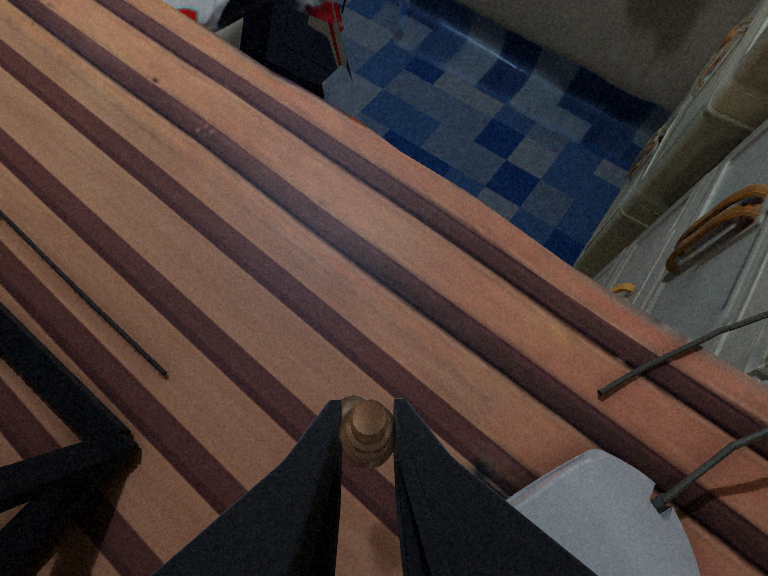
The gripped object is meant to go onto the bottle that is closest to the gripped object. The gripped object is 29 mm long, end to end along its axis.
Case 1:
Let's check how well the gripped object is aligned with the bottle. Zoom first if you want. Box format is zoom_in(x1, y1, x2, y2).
zoom_in(290, 360, 460, 530)
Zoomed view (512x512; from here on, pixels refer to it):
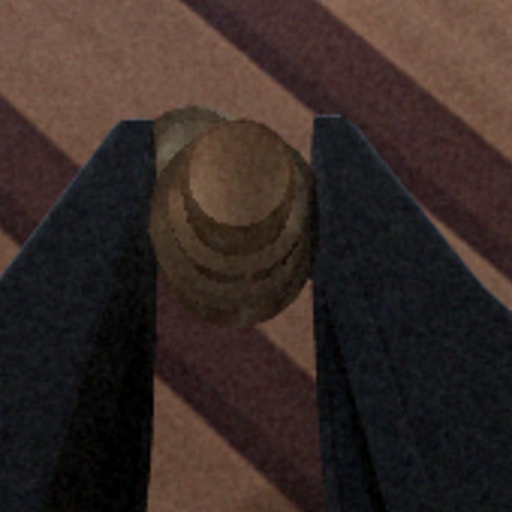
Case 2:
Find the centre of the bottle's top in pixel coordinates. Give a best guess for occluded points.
(189, 161)
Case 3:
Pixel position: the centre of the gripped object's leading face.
(236, 242)
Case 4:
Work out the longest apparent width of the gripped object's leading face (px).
166
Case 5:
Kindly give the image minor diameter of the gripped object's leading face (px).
157
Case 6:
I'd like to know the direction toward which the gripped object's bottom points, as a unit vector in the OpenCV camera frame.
[-0.03, 0.47, 0.88]
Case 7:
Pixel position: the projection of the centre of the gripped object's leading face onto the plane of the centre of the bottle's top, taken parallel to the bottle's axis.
(238, 247)
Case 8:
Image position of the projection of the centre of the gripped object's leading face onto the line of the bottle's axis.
(183, 149)
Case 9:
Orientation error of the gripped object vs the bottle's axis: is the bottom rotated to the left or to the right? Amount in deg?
1° left
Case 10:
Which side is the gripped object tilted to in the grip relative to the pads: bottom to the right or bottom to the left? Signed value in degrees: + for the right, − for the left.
0
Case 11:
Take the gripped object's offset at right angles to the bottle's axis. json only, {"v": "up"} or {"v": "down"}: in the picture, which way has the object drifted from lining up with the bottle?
{"v": "down"}
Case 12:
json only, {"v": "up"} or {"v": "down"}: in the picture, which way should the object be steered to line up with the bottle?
{"v": "up"}
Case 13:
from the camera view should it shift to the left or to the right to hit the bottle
to the left
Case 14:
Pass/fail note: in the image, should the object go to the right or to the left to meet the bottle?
To the left
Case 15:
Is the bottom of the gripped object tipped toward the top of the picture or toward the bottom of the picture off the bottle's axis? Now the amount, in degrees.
6° down
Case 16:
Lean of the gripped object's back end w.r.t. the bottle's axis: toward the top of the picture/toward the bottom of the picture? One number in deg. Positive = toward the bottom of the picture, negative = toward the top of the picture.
-6
